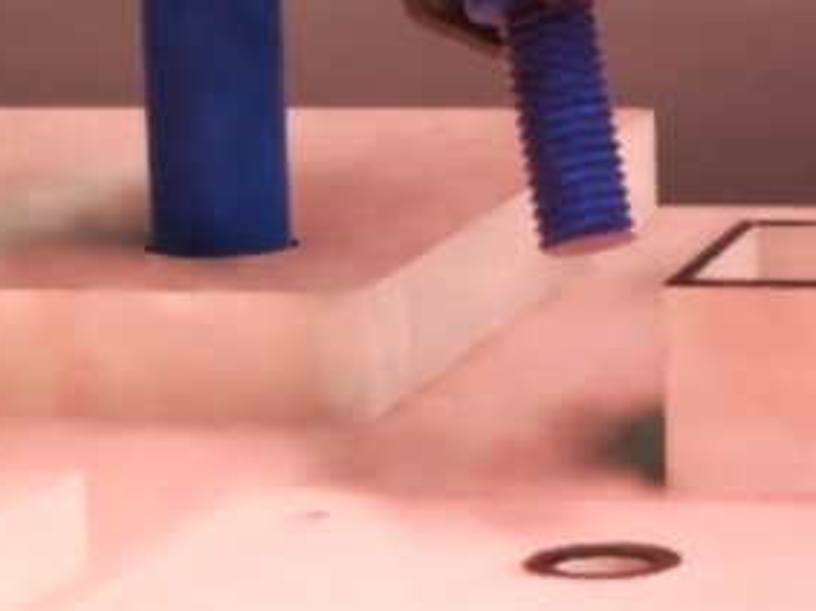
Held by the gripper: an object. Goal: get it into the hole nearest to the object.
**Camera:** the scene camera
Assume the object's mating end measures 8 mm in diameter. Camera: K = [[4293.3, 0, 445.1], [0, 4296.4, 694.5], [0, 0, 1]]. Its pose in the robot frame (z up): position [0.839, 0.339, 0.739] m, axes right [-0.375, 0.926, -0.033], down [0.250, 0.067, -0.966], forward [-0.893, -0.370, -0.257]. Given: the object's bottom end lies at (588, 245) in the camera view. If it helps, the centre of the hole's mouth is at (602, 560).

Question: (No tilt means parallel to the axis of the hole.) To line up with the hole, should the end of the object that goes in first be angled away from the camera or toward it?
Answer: away
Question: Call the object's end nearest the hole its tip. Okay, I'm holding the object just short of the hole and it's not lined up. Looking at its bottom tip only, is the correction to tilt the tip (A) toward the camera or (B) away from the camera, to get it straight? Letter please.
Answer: B
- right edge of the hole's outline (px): (657, 559)
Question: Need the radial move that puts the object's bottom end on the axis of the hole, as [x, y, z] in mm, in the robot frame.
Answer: [2.1, 1.3, 0.0]
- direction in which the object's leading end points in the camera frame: [0.17, 0.98, -0.08]
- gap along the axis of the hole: 25.4 mm
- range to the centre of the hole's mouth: 34.9 cm
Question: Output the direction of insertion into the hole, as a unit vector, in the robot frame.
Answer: [0.00, 0.00, -1.00]
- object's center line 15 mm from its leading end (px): (555, 63)
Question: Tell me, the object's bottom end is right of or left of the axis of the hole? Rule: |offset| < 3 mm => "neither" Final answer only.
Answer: neither
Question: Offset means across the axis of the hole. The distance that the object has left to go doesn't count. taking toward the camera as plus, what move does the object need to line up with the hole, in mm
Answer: +2.4 mm
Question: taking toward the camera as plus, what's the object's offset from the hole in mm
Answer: -2.4 mm
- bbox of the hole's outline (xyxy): [548, 548, 656, 573]
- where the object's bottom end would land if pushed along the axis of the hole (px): (595, 554)
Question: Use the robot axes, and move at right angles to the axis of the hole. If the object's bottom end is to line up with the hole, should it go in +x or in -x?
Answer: +x
